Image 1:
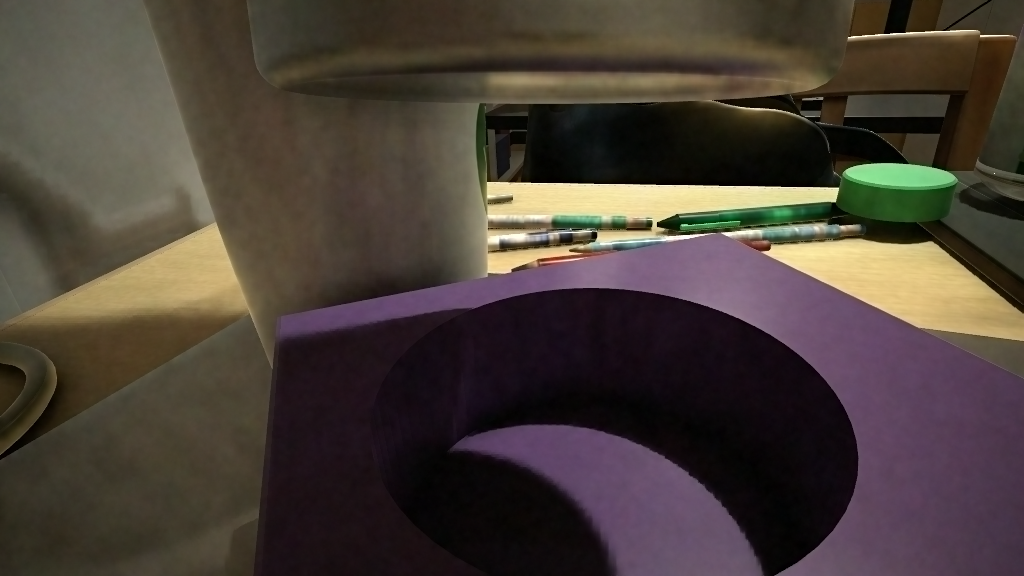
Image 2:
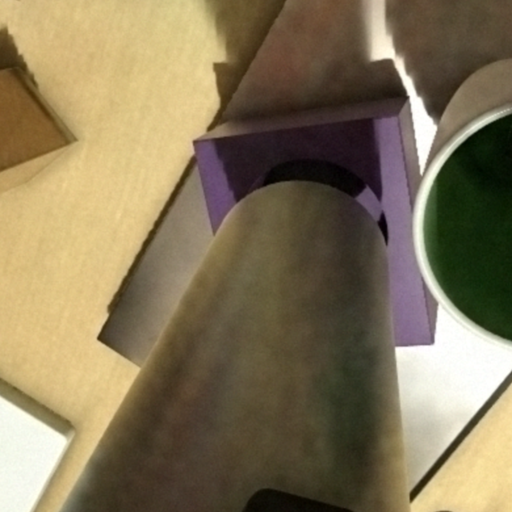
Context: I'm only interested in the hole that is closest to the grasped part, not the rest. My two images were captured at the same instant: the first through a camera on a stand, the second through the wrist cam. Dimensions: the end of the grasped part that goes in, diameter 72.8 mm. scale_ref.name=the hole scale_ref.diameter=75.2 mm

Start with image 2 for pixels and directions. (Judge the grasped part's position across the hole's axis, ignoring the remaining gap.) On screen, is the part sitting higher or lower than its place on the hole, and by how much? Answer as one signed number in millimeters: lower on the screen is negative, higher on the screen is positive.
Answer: +7 mm
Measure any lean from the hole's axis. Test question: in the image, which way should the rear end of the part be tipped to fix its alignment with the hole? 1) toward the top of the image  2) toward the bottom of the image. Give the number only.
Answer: 1
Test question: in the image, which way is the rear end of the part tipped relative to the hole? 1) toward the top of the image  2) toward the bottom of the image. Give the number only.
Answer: 2
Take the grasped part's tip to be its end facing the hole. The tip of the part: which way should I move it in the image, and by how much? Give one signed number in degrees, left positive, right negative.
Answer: -9°
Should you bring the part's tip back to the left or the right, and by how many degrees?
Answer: The right, 9°
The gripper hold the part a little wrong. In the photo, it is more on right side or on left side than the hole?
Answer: Right side
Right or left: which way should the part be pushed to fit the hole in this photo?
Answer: It should be pushed to the left.
